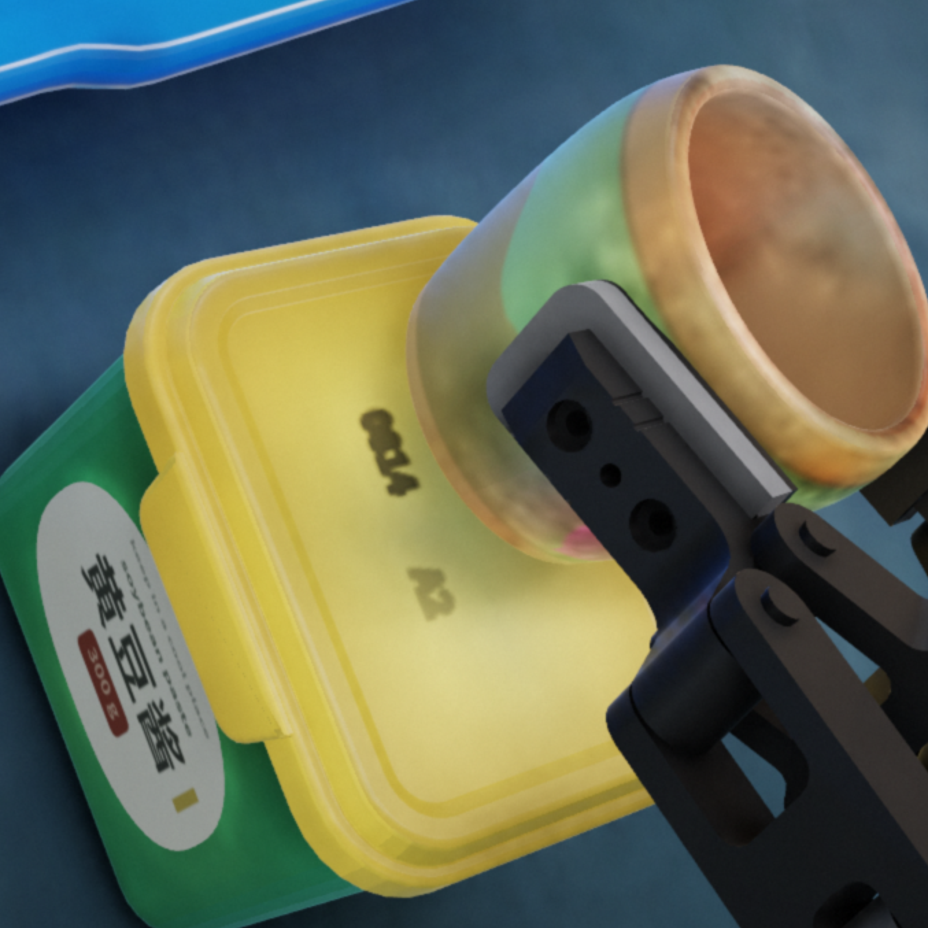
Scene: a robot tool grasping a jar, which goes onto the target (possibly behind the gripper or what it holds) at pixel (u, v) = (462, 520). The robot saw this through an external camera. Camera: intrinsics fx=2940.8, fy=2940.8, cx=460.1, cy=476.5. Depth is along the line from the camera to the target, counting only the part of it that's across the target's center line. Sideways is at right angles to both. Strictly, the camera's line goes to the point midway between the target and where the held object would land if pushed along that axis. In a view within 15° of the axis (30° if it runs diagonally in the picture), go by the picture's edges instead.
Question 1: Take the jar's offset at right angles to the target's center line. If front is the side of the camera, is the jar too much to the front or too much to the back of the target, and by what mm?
Too much to the back, 13 mm.

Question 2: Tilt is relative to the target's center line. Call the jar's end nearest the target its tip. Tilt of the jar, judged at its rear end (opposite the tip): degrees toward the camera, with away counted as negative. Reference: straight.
-14°

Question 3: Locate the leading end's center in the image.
[512, 418]

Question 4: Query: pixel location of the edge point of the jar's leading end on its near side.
[432, 466]

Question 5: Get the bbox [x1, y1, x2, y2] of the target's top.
[159, 209, 742, 875]

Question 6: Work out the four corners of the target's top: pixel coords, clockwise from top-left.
[159, 280], [522, 209], [742, 741], [394, 875]

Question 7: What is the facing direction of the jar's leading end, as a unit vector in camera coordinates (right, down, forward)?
[-0.72, 0.39, 0.57]

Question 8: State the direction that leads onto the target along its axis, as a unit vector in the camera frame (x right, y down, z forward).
[-0.57, 0.34, 0.75]

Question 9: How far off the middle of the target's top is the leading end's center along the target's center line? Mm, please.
5 mm

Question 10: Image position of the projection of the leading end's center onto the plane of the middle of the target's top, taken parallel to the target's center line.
[491, 431]

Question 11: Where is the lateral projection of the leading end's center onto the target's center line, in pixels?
[483, 507]

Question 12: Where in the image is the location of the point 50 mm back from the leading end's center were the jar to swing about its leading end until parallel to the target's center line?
[741, 276]
